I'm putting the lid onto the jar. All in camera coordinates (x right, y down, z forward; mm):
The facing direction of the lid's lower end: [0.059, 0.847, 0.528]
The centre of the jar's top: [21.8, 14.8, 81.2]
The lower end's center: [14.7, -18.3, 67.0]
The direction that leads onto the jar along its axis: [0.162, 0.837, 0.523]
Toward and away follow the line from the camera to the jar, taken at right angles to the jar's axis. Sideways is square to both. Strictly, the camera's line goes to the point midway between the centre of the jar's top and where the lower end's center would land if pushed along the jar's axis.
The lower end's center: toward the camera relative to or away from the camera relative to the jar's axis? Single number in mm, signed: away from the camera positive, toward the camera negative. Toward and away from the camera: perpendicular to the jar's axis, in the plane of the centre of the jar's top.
+5.1
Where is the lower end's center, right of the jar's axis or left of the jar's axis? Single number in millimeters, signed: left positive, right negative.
+2.2
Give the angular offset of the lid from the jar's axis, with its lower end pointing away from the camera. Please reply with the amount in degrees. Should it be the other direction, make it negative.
-1.2
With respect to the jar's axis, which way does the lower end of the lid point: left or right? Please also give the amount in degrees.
Left, 5.8°
